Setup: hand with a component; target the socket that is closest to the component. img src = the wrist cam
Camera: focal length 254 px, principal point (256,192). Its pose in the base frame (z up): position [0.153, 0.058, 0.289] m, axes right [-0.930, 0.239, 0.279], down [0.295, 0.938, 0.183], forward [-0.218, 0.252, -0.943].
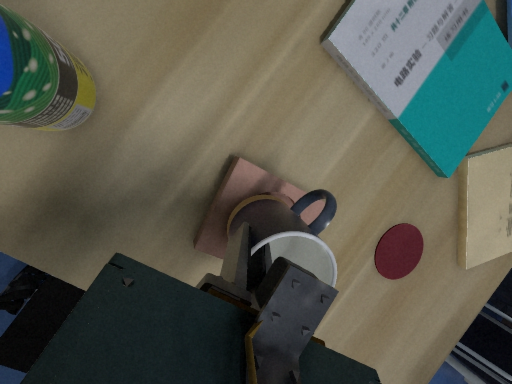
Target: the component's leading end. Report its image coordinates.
(261,227)
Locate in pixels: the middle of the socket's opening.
(269,224)
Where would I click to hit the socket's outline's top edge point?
(270,191)
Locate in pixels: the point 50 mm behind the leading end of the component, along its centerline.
(272,248)
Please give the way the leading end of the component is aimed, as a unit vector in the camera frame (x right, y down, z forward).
[-0.17, -0.25, 0.95]
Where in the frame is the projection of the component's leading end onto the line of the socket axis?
(271,226)
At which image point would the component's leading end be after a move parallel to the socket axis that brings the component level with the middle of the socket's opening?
(259,225)
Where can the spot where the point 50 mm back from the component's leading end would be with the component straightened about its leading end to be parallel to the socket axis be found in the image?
(277,244)
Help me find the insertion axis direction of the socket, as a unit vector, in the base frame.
[0.00, 0.00, -1.00]
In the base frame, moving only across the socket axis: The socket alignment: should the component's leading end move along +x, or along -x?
-x
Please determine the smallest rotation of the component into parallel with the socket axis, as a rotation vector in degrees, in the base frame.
[2, -7, 0]
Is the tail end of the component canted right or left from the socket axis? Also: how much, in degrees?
Left, 6 deg
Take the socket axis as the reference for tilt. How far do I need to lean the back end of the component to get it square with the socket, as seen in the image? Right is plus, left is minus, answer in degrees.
6°
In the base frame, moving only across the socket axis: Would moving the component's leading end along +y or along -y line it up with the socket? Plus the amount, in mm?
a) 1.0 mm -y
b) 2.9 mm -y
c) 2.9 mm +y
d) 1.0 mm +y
c
